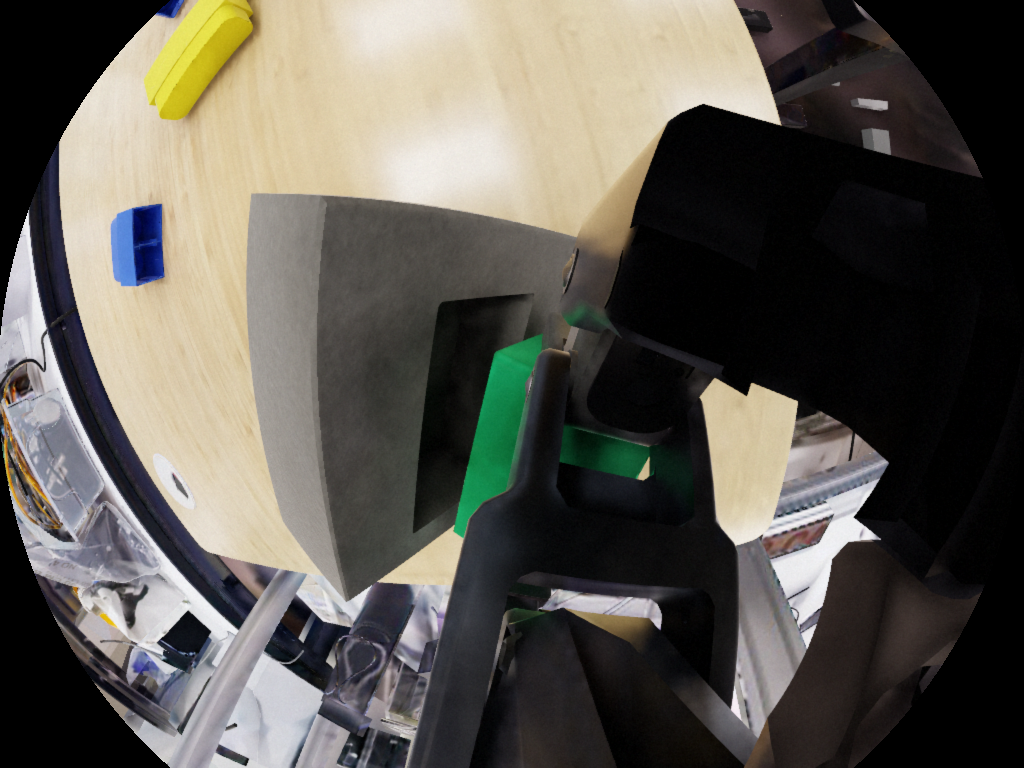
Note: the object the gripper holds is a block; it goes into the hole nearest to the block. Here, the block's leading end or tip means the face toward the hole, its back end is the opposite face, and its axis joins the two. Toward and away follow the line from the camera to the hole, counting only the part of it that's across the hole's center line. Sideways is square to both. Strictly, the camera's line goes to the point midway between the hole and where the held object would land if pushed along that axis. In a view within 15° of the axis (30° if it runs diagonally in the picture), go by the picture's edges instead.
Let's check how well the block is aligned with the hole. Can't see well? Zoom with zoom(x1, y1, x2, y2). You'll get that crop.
zoom(330, 250, 710, 630)
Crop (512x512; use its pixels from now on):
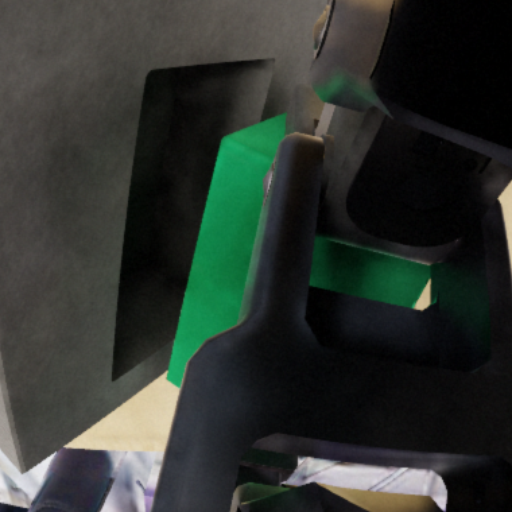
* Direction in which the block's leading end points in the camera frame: [-0.84, -0.41, 0.36]
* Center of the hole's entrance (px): (187, 229)
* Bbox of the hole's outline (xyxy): [111, 57, 276, 383]
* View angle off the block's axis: 71°
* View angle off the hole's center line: 62°
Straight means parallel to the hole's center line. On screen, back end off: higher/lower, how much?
Higher, 2°
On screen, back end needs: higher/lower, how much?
Lower, 2°
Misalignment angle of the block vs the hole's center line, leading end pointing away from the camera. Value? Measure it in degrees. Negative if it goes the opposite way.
-4
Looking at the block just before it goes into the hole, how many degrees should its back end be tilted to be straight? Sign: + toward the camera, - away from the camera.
+4°
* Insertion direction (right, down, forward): [-0.80, -0.42, 0.43]
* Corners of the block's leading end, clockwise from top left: (221, 136), (296, 107), (232, 317), (165, 381)
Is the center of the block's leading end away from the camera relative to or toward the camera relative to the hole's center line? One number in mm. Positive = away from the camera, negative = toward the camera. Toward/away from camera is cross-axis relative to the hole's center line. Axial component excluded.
13.7
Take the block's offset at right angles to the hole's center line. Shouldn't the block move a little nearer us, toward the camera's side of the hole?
Yes
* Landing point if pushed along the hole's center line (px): (213, 243)
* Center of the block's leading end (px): (227, 252)
